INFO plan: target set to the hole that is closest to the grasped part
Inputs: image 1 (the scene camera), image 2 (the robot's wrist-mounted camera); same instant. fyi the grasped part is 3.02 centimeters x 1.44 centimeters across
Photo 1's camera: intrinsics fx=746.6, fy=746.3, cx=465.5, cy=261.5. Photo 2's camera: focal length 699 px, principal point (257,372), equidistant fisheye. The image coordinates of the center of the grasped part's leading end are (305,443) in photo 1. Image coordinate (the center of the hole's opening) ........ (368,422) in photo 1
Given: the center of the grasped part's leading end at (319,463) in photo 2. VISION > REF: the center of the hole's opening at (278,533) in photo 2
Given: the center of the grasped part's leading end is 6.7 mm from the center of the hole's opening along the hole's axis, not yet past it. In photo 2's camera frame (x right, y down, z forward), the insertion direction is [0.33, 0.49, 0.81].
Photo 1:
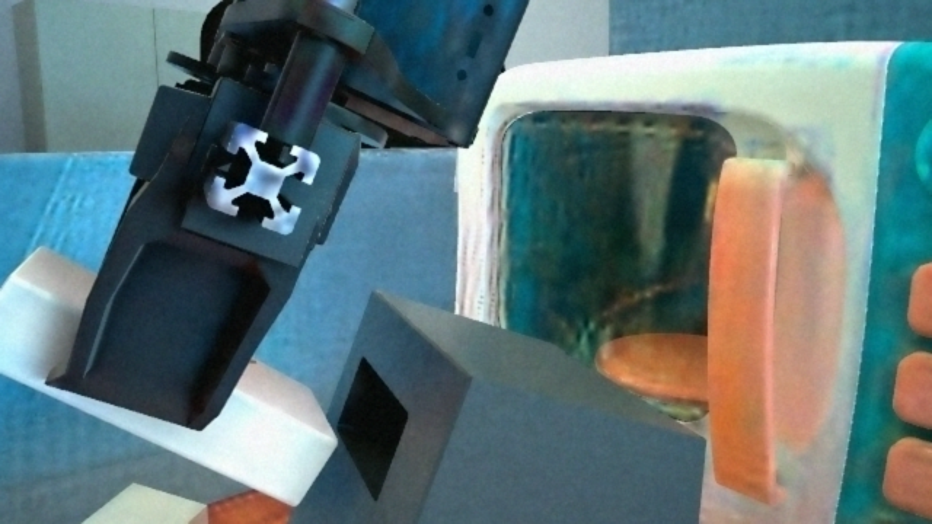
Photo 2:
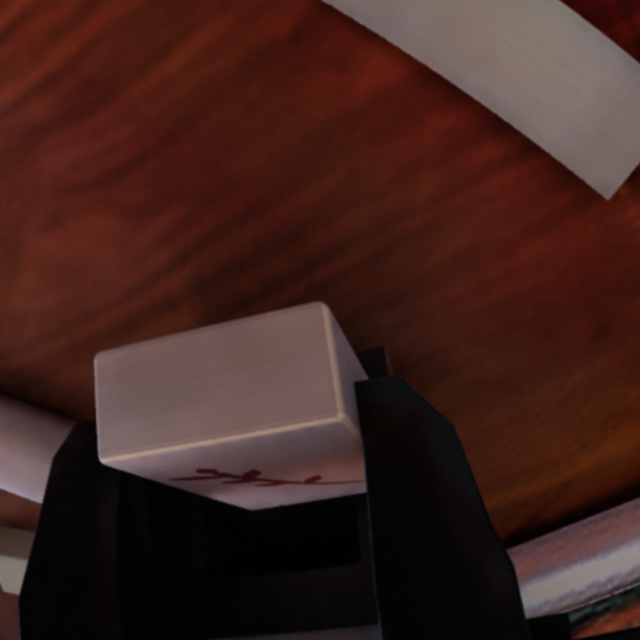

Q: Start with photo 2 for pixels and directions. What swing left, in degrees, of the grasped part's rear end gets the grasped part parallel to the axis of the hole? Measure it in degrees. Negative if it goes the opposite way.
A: 1

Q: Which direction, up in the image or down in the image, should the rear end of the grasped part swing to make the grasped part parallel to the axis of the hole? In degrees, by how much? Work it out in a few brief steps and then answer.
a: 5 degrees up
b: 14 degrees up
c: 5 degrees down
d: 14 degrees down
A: Leading end at (319,463)
50 mm back along its center line: (235,403)
If it were straight, that would be at (224,320)
The difference has a component of 78.8 px down in the image
At about 6.45 px/mm, that's 78.8 / 6.45 = 12.2 mm
Its rear end leans asin(12.2 / 50) = 14° that way, so its leading end points up in the image
Answer: b

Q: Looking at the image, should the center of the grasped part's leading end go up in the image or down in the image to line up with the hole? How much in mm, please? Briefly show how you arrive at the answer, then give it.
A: Leading end at (319,463), hole at (278,533)
Gap along the axis ≈ 6.7 mm
Pushed straight in, it lands at (327,476)
Its miss has a component of 50.6 px up in the image
Scale that way ≈ 4.64 px/mm
Offset = 50.6 / 4.64 = 10.9 mm
Answer: Down, 10.9 mm

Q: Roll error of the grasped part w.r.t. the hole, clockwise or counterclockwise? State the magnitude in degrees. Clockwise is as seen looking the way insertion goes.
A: Counterclockwise, 1 degree
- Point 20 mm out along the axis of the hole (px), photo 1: (266,399)
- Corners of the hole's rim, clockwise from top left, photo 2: (204,504), (354,483), (360,563), (203,580)
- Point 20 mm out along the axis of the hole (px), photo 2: (244,499)
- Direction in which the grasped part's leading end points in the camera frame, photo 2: [0.30, 0.27, 0.91]
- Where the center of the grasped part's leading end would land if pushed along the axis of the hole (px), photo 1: (337,450)

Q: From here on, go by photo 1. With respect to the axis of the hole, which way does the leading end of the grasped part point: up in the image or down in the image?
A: Down

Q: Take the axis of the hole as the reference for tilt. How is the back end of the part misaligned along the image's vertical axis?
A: Tilted up
